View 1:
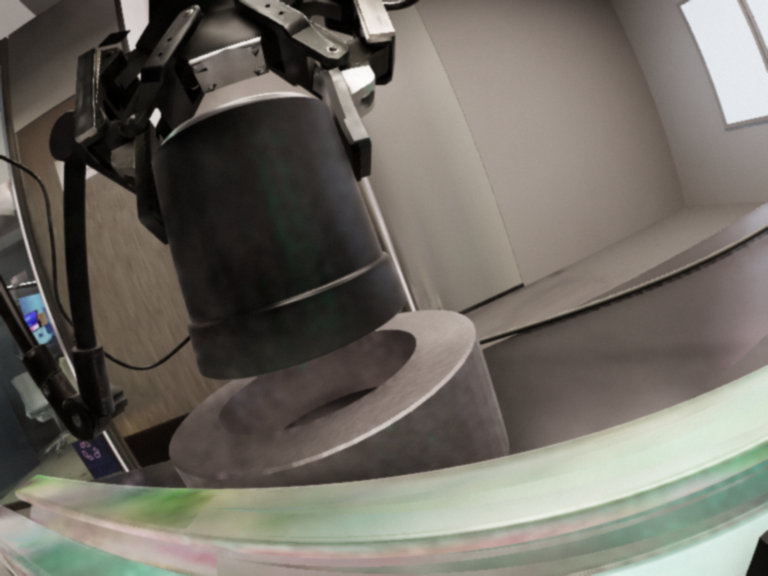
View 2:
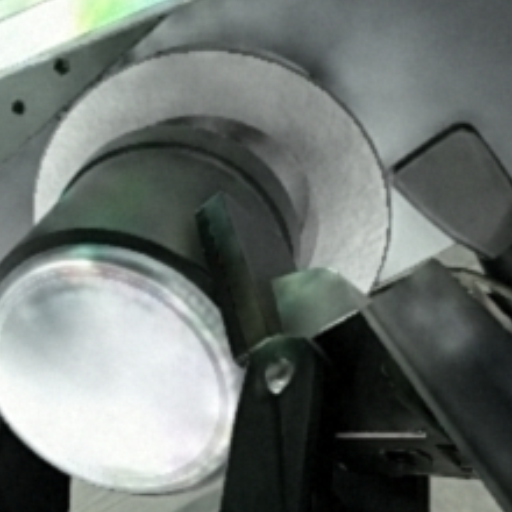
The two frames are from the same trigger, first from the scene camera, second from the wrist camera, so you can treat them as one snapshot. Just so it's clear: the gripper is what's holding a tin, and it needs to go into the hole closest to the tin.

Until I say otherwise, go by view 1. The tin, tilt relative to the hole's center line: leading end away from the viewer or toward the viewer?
Away

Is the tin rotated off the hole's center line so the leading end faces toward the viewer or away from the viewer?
Away

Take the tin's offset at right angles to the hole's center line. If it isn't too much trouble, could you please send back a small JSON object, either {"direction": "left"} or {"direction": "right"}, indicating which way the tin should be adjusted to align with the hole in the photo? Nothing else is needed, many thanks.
{"direction": "left"}

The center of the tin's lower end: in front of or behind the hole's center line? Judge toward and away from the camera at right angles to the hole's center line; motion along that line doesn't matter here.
In front

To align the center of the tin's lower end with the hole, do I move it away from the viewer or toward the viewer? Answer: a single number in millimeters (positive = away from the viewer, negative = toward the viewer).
5.8

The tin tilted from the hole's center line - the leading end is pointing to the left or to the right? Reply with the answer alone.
Left

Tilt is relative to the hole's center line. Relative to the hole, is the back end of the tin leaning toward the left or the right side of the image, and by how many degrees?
Toward the right side, 2.6 degrees
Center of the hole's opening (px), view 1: (314, 375)
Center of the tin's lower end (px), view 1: (301, 329)
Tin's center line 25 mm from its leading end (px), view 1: (276, 260)
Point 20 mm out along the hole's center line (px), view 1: (292, 325)
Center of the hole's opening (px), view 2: (195, 228)
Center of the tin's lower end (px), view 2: (172, 242)
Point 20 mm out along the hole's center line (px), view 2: (191, 251)
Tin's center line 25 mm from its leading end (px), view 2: (155, 277)
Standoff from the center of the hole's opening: 18.6 mm
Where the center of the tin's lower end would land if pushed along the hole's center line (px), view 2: (178, 222)
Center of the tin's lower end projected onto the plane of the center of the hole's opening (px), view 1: (322, 377)
